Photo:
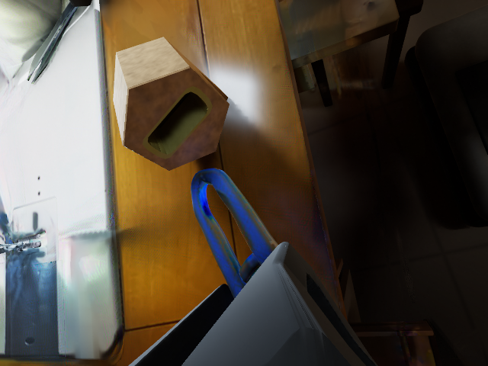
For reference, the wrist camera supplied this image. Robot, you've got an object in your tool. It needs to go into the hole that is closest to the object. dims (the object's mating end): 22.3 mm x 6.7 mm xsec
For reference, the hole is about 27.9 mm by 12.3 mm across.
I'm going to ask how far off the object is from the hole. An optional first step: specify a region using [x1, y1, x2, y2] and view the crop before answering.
[100, 20, 390, 310]
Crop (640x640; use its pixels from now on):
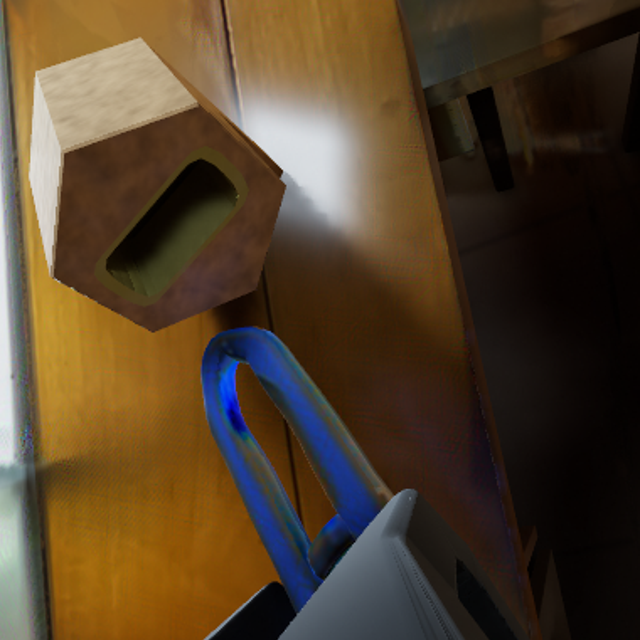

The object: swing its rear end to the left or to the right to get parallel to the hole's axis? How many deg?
left, 1°

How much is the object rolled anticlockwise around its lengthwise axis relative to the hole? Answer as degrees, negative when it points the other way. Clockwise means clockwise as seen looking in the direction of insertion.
+1

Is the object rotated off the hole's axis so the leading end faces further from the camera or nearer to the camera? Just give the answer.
nearer

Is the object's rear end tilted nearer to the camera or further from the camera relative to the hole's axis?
further

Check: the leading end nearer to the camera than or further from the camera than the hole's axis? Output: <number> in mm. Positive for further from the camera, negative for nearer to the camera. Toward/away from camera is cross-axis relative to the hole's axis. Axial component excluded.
+19.3

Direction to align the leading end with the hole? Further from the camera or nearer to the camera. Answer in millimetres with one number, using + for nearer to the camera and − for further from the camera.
+19.3

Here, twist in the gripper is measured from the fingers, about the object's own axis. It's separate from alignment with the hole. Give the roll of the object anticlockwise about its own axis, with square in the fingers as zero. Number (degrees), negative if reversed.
0

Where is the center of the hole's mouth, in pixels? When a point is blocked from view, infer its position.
x=173, y=231

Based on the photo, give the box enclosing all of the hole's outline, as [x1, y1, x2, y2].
[106, 159, 236, 296]

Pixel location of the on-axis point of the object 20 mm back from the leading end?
x=268, y=422

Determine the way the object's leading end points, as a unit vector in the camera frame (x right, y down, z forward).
[-0.49, -0.76, 0.43]

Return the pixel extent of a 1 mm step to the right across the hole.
5.5

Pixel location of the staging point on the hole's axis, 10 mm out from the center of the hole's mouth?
x=187, y=257

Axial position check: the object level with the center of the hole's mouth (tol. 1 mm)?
no

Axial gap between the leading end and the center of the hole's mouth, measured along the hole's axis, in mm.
10.1 mm

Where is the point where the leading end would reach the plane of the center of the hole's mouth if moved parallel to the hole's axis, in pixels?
x=206, y=310

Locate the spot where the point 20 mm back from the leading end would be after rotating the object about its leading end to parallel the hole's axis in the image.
x=257, y=406

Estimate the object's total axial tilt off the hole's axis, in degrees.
18°
